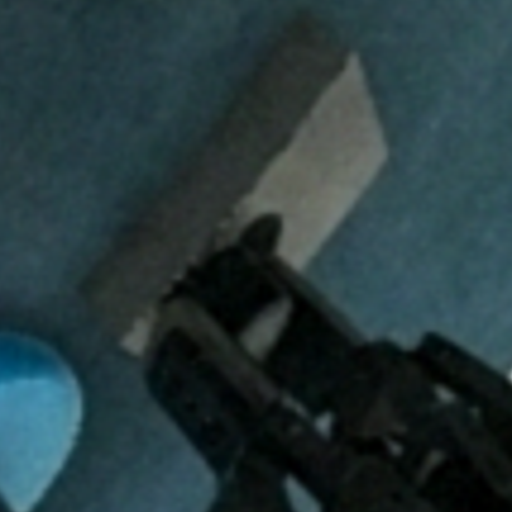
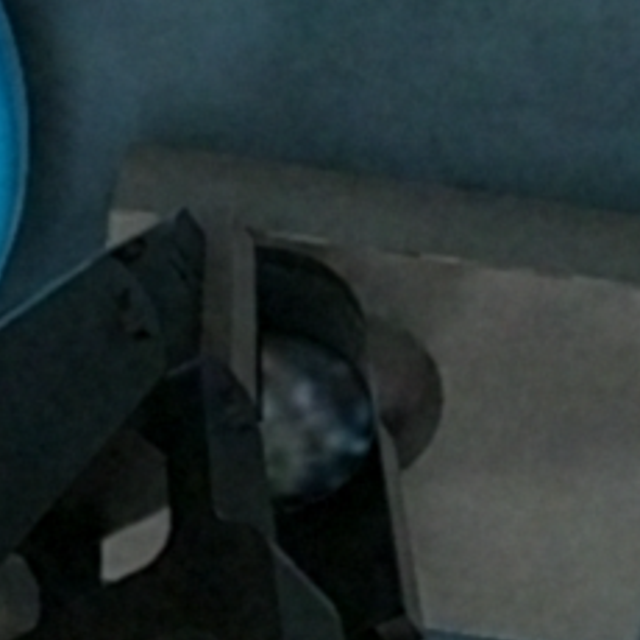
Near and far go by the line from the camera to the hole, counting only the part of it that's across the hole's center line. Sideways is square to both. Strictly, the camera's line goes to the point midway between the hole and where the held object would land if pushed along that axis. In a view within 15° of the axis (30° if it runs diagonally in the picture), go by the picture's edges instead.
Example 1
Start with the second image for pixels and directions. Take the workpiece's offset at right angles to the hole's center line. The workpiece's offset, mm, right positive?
-10 mm
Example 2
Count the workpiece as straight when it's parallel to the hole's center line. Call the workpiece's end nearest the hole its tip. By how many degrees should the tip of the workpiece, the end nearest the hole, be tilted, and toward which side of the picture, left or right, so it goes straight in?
2° to the right
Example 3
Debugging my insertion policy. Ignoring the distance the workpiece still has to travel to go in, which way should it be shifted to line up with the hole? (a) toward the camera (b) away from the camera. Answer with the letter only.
b
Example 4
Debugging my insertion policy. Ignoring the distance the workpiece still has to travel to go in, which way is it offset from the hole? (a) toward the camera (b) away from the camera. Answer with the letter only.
a
